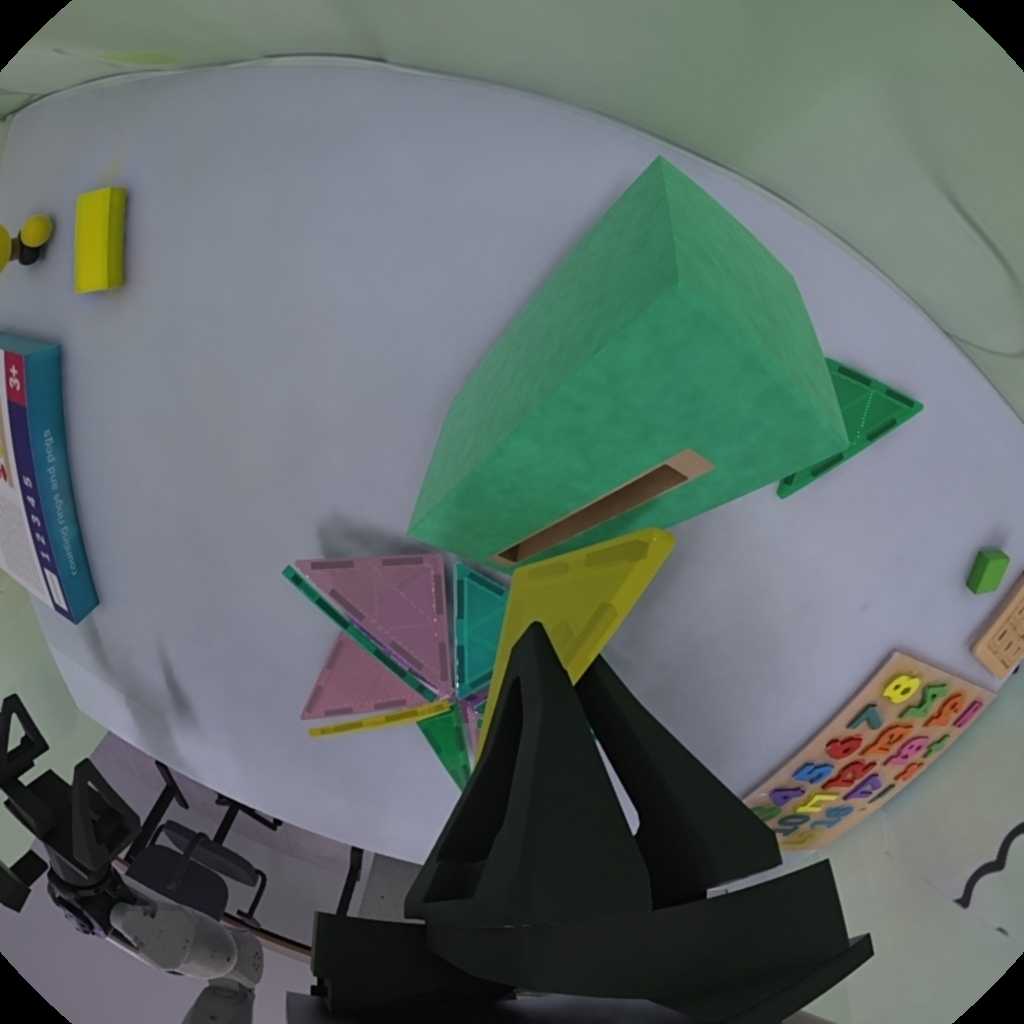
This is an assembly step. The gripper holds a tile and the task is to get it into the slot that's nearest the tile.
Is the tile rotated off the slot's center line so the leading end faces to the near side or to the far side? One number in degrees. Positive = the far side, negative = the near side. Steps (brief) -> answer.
If it were straight, the tile would be seen about 67° from end-on
It's seen about 76° from end-on
Its back end leans 76 - 67 = 9° to the far side, so its leading end points to the near side
Answer: -9
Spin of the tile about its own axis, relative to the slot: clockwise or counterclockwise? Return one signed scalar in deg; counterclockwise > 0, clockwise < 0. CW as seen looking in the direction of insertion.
+5
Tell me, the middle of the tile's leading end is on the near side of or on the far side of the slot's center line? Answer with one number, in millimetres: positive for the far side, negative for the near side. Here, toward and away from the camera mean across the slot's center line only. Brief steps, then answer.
Leading end at [575, 555], slot at [572, 525]
Gap along the axis ≈ 7.1 mm
Pushed straight in, it lands at [579, 530]
Its miss has a component of 3.8 px to the far side
Scale that way ≈ 1.72 px/mm
Offset = 3.8 / 1.72 = 2.2 mm
Answer: +2.2
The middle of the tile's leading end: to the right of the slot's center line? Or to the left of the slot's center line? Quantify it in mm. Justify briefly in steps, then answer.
Leading end at [575, 555], slot at [572, 525]
Gap along the axis ≈ 7.1 mm
Pushed straight in, it lands at [579, 530]
Its miss has a component of 7.1 px right
Scale that way ≈ 3.86 px/mm
Offset = 7.1 / 3.86 = 1.8 mm
Answer: 1.8 mm right
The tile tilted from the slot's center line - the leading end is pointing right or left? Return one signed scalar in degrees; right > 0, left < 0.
+1
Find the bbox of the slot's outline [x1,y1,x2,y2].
[496, 463, 689, 562]
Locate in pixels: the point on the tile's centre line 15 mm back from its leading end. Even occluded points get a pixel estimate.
[565, 613]
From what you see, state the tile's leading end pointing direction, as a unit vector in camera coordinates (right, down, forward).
[0.20, -0.93, 0.31]
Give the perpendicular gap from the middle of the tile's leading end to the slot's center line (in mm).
2.9
